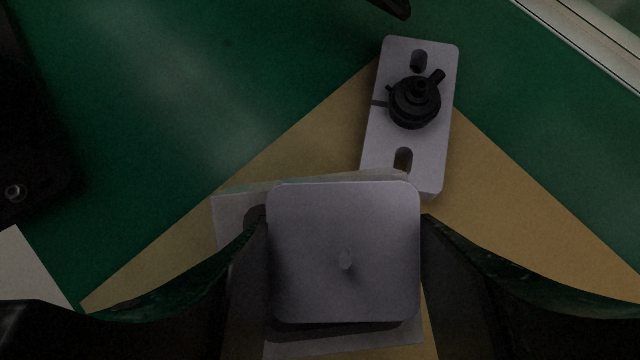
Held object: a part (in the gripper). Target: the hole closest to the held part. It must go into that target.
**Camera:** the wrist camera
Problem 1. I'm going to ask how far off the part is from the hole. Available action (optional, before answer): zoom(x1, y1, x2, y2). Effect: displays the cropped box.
zoom(180, 50, 490, 360)
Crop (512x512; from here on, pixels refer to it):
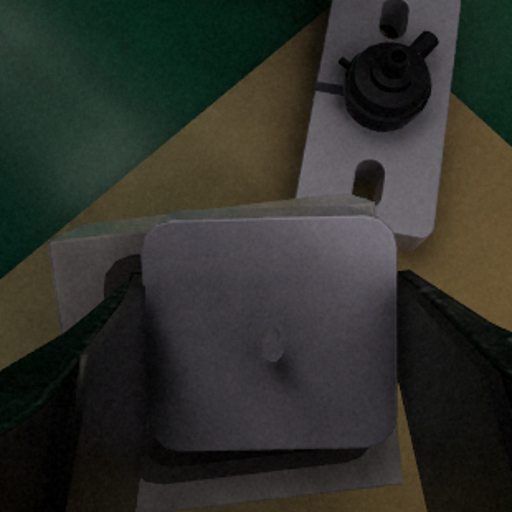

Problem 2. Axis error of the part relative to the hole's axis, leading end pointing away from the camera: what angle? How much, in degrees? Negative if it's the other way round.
0

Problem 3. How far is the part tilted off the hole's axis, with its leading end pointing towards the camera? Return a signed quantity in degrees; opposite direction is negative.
0

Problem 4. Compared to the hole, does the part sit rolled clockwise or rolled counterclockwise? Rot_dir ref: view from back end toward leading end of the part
clockwise

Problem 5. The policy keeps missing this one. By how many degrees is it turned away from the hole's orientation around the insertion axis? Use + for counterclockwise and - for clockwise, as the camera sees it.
-5°

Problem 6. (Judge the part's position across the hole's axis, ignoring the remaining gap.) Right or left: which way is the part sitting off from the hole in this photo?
right

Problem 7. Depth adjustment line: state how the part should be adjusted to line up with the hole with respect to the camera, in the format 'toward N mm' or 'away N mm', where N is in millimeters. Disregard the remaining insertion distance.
away 13.2 mm

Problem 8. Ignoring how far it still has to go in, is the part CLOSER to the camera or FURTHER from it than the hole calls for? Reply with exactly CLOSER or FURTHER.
CLOSER

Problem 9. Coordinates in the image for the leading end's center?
(266, 311)

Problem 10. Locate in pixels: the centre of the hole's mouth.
(240, 360)

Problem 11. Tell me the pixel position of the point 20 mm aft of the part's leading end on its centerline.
(270, 334)

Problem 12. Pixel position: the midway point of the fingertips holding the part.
(267, 269)

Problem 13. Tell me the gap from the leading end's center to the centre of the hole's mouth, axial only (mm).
4.7

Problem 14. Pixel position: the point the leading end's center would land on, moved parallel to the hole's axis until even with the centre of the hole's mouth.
(265, 306)

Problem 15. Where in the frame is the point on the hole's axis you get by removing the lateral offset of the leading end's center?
(240, 366)
